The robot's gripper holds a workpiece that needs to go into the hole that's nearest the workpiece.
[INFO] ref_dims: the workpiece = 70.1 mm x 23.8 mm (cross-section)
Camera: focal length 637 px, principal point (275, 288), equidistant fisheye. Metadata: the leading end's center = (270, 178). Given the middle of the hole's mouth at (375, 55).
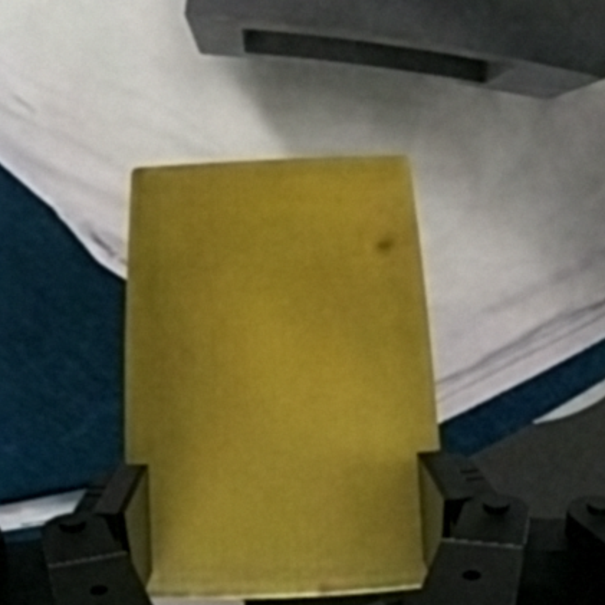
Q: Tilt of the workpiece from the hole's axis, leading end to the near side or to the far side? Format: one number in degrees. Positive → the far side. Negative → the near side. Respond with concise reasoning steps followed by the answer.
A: If it were straight, the workpiece would be seen about 87° from end-on
It's seen about 64° from end-on
Its tail end leans 87 - 64 = 23° to the near side, so its leading end points to the far side
=> 23
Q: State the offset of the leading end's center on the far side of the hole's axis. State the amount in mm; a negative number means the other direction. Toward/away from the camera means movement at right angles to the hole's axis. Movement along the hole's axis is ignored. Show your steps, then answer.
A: Leading end at (270, 178), hole at (375, 55)
Gap along the axis ≈ 36.6 mm
Pushed straight in, it lands at (283, 45)
Its miss has a component of 1.7 px to the near side
Scale that way ≈ 0.95 px/mm
Offset = 1.7 / 0.95 = 1.8 mm
=> -1.8
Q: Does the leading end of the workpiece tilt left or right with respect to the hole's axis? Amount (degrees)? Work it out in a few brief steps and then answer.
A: Leading end at (270, 178)
50 mm back along its center line: (279, 367)
If it were straight, that would be at (253, 363)
The difference has a component of 29.6 px right
At about 3.9 px/mm, that's 29.6 / 3.9 = 7.6 mm
Its tail end leans asin(7.6 / 50) = 9° that way, so its leading end points left
=> Left, 9°
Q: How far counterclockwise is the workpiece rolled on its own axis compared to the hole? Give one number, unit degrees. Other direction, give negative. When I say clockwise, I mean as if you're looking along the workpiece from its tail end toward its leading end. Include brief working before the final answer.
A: Across its leading end, its midline runs from (140, 186) to (401, 174)
Matched to the hole, that would run from (139, 183) to (400, 176)
So it's rolled about 3° counterclockwise
=> 3
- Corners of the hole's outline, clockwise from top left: (241, 28), (516, 66), (484, 83), (244, 52)
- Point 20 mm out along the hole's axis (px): (369, 127)
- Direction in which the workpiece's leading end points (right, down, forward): [-0.04, -0.96, 0.28]
